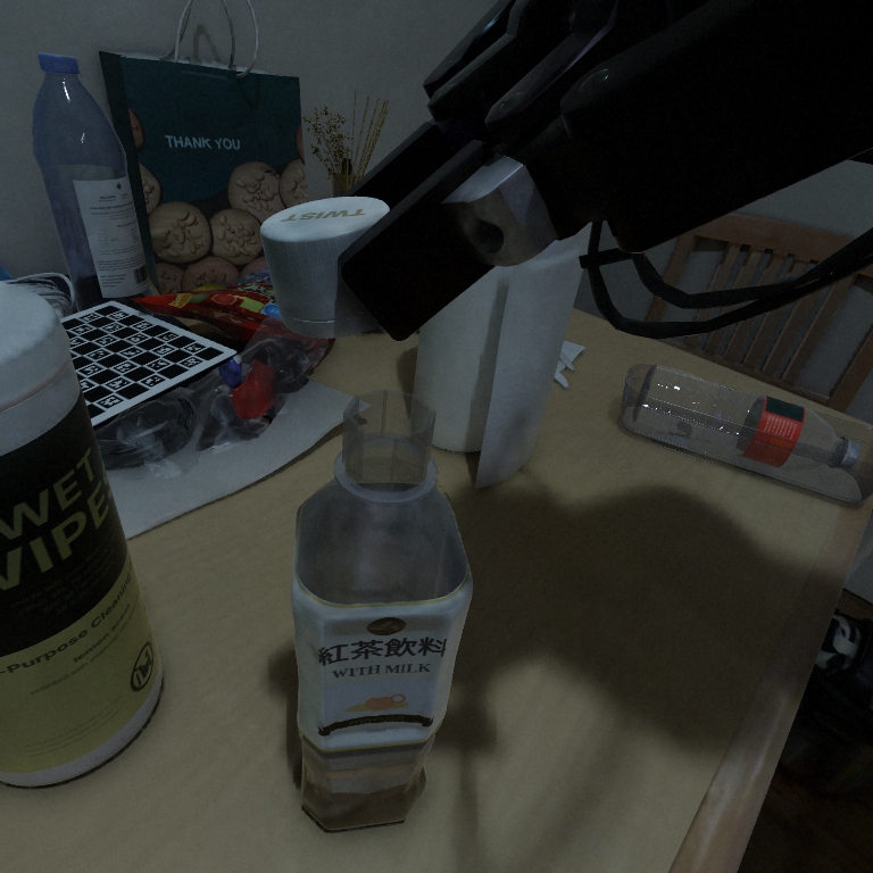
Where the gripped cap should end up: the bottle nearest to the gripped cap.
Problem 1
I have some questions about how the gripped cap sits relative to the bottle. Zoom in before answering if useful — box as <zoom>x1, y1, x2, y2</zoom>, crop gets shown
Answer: <zoom>150, 80, 560, 490</zoom>
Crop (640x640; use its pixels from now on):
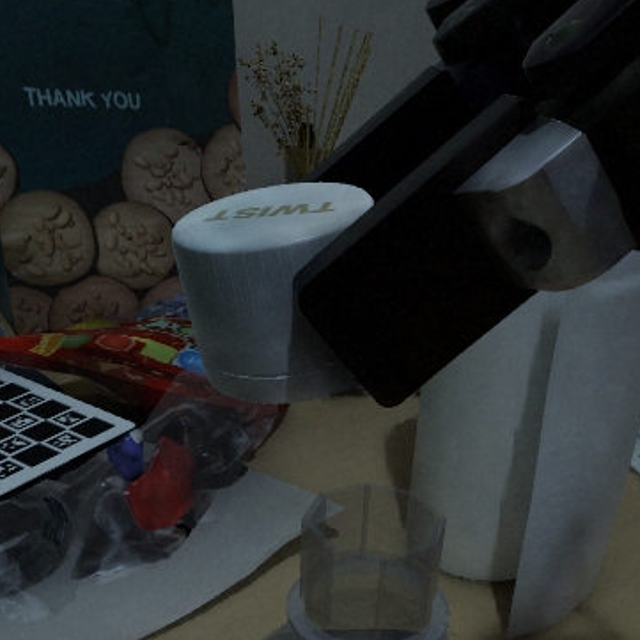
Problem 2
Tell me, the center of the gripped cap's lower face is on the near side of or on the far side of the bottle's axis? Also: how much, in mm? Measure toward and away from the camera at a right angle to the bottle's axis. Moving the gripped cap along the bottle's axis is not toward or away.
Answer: 3 mm to the near side
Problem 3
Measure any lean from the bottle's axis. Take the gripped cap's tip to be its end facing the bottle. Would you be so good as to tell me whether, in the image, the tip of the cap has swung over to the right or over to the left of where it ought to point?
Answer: It has swung 14° over to the right.
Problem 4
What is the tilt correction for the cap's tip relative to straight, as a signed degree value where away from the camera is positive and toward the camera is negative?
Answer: -3°
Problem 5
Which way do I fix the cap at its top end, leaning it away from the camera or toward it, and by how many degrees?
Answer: Away from the camera, 3°
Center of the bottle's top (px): (375, 519)
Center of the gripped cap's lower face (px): (306, 353)
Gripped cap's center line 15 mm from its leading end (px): (284, 258)
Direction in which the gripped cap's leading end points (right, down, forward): [0.11, 0.77, 0.62]
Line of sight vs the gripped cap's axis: 66°
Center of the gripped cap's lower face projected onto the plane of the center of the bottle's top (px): (302, 525)
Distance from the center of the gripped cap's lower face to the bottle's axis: 13 mm
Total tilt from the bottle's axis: 14°
